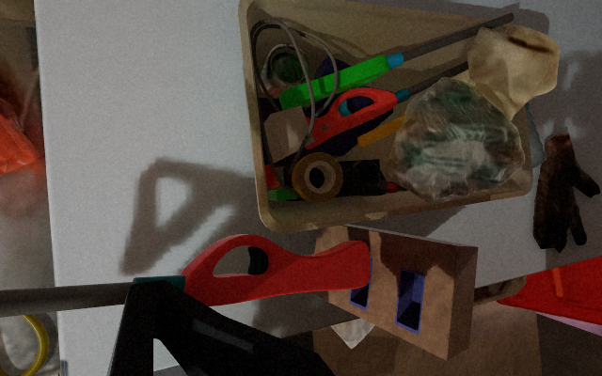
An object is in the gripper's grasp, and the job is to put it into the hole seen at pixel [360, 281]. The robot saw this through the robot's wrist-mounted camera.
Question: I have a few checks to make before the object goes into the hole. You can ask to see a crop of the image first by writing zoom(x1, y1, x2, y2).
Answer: zoom(230, 160, 410, 340)
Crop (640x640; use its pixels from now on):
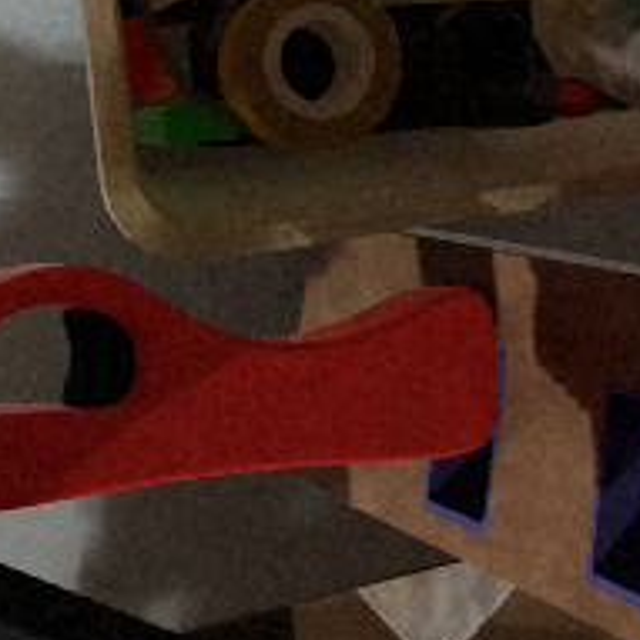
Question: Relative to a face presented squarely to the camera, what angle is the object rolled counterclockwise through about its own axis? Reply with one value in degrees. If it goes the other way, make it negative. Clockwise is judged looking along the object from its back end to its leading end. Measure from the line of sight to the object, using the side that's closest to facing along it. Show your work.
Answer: Across its leading end, its midline runs from (472, 319) to (474, 411)
Square to the camera, that would run from (468, 319) to (479, 412)
So it's rolled about 6° clockwise
=> -6
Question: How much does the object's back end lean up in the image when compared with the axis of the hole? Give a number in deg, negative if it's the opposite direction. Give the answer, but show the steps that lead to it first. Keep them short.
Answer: Leading end at (473, 365)
50 mm back along its center line: (319, 373)
If it were straight, that would be at (319, 370)
The difference has a component of 3.1 px down in the image
At about 5.21 px/mm, that's 3.1 / 5.21 = 0.6 mm
Its back end leans asin(0.6 / 50) = 1° that way, so its leading end points up in the image
=> -1
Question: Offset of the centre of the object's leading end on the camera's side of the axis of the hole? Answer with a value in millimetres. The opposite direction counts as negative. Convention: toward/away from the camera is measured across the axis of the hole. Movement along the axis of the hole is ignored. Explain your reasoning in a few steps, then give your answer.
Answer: Leading end at (473, 365), hole at (464, 431)
Gap along the axis ≈ 0.2 mm
Pushed straight in, it lands at (474, 365)
Its miss has a component of 18.8 px towards the camera
Scale that way ≈ 3.5 px/mm
Offset = 18.8 / 3.5 = 5.4 mm
=> 5.4
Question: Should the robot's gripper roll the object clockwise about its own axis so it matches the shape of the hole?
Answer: Yes
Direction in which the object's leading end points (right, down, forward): [0.76, 0.14, 0.64]
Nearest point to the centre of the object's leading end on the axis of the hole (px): (463, 431)
